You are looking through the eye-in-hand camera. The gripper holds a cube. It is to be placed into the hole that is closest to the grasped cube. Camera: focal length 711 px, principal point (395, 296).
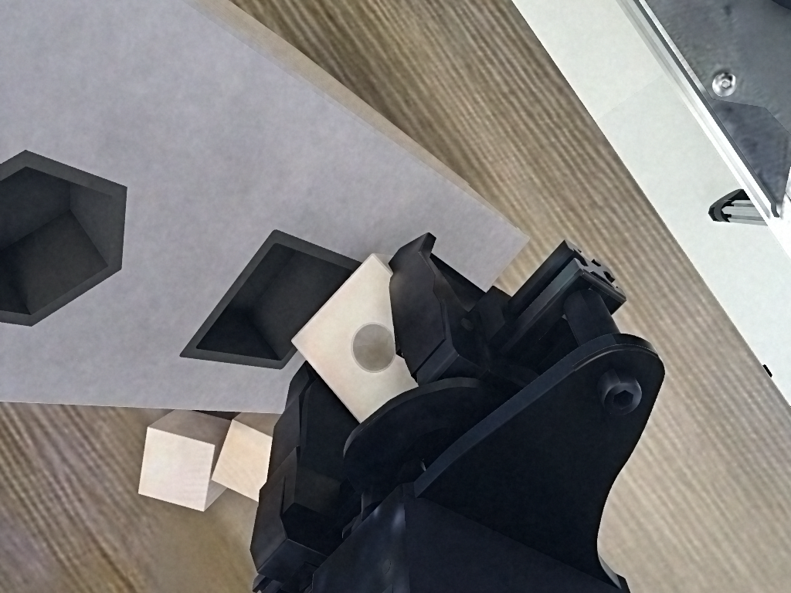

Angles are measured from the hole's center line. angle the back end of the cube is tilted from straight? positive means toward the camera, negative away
-12°

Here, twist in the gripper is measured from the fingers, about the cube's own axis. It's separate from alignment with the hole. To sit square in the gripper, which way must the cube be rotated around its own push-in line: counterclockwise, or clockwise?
It must be rotated counterclockwise, by 8 degrees.

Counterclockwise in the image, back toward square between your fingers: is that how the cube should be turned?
Yes

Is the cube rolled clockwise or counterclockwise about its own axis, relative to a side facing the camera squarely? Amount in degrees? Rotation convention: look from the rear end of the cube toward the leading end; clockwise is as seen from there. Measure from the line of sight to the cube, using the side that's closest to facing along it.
Counterclockwise, 20 degrees
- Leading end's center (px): (358, 296)
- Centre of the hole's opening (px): (278, 307)
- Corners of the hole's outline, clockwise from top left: (275, 242), (353, 270), (281, 360), (194, 348)
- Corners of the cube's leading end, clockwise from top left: (370, 249), (420, 256), (348, 334), (289, 340)
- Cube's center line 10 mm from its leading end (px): (385, 327)
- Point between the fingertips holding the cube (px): (394, 329)
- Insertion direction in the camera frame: [-0.61, -0.63, 0.48]
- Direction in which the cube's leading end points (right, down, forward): [-0.64, -0.71, 0.29]
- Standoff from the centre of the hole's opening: 12 mm
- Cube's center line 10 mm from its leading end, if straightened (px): (383, 323)
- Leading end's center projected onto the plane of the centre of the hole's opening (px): (330, 266)
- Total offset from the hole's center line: 16 mm
